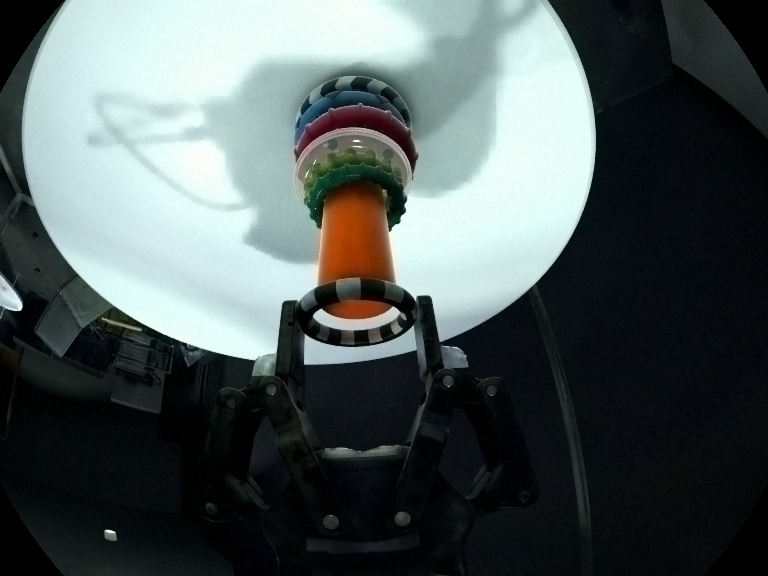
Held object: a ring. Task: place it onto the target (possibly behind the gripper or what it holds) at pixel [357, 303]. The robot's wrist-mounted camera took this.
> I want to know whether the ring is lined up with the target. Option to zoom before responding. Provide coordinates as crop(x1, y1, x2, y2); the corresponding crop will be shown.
crop(240, 200, 420, 380)
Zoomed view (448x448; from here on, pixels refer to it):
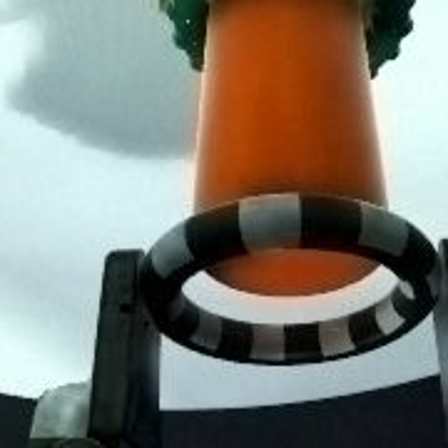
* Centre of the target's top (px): (292, 258)
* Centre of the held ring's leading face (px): (289, 271)
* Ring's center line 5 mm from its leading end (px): (290, 293)
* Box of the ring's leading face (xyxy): [145, 186, 432, 331]
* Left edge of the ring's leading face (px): (147, 277)
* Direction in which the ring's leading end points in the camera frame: [-0.09, -0.84, 0.54]
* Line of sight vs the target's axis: 60°
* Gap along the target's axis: 1.2 mm
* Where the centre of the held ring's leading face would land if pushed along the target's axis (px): (289, 265)
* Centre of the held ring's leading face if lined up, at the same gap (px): (292, 263)
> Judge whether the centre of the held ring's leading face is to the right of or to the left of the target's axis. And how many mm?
Left, 0.7 mm
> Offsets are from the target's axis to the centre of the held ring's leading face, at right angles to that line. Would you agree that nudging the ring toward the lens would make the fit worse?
No
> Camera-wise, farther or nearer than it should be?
Farther
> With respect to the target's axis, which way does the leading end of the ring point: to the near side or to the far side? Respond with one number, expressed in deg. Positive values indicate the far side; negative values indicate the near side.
0
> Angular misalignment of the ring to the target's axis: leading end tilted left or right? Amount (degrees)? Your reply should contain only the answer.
0°
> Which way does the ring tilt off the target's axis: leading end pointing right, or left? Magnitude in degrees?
0°
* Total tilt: 1°
